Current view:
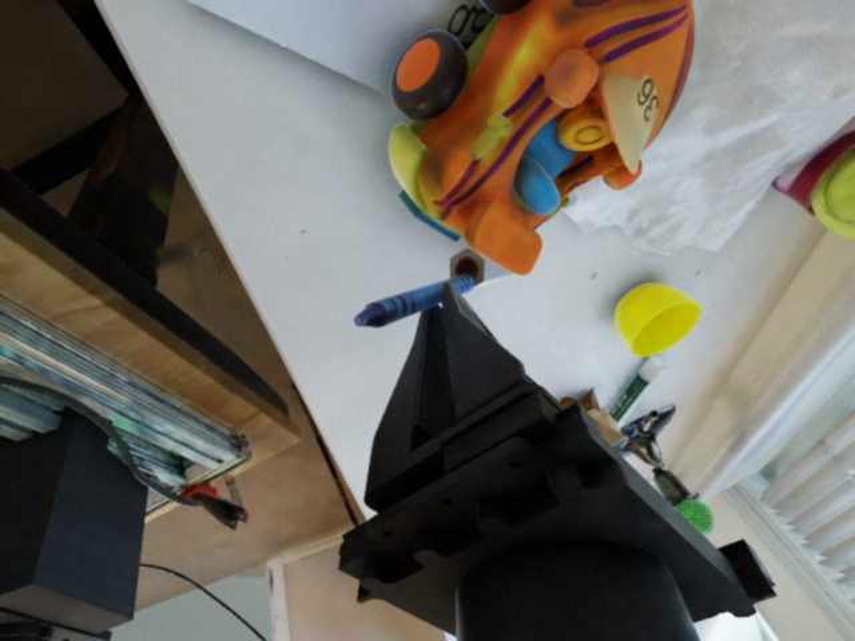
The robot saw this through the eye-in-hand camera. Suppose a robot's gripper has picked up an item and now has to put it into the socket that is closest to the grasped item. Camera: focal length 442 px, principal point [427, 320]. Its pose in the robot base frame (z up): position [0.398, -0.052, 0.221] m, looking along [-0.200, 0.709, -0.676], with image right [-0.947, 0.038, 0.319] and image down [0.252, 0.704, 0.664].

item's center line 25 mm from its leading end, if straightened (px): [442, 289]
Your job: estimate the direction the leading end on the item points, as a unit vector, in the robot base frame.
[-0.65, 0.49, -0.58]
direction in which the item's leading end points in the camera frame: [0.45, -0.20, 0.87]
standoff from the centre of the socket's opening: 2.1 mm
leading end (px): [465, 283]
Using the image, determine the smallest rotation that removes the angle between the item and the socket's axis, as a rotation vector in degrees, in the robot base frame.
[1, 1, 0]
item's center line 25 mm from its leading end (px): [443, 291]
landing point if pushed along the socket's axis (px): [467, 283]
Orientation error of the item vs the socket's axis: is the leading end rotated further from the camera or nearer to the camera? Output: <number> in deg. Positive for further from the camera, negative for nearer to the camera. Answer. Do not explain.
1.1
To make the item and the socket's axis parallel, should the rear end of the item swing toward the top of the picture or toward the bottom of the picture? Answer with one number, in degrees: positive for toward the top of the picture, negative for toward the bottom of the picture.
1.6
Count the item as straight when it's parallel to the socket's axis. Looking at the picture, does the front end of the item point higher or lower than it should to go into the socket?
higher
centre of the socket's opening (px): [466, 269]
